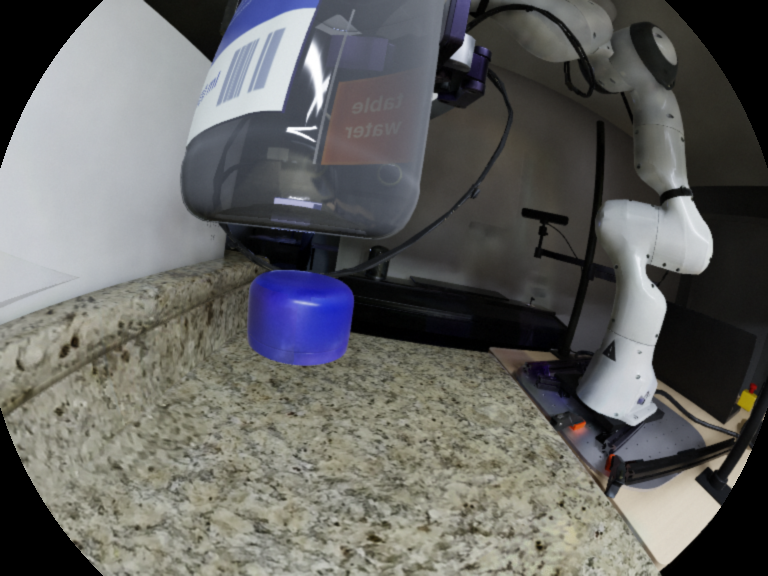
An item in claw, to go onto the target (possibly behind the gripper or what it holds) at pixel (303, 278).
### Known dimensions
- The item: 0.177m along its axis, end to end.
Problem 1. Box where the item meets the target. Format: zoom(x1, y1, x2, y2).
zoom(130, 0, 580, 450)
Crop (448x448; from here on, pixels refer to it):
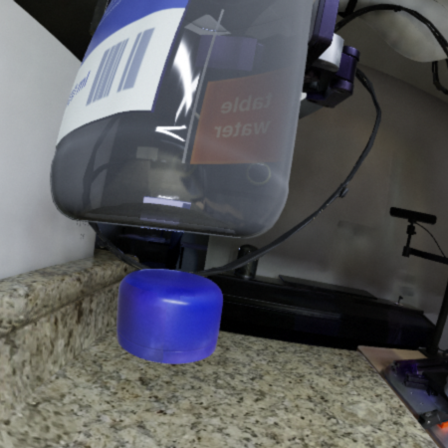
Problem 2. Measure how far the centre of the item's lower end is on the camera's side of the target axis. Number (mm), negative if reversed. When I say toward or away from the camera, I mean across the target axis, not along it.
-2
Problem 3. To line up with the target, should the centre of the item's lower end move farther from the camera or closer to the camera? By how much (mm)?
Closer, 2 mm
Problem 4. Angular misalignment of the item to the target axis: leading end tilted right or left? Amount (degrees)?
Right, 1 degree
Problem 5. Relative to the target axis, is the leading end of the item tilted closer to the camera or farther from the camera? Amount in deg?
Closer, 1 degree
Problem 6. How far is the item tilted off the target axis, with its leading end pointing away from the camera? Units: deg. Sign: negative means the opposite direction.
-1
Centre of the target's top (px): (173, 276)
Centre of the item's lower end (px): (159, 227)
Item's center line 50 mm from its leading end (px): (191, 71)
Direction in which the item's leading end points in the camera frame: [-0.15, 0.97, 0.19]
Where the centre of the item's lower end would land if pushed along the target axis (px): (153, 272)
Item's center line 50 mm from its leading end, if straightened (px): (194, 71)
